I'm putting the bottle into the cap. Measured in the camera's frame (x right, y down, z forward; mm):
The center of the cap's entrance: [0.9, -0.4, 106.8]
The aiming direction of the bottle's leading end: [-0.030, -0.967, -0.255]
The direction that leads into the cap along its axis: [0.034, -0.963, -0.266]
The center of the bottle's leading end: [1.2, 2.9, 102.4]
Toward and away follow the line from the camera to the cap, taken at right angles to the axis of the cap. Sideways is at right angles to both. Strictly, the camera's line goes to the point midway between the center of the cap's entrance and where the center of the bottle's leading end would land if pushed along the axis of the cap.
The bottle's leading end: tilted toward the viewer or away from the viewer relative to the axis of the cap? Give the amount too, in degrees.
Away, 1°
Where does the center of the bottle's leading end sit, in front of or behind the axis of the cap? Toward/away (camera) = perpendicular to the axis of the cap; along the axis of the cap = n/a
In front
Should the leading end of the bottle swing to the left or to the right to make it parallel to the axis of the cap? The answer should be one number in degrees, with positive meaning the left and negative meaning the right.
-4
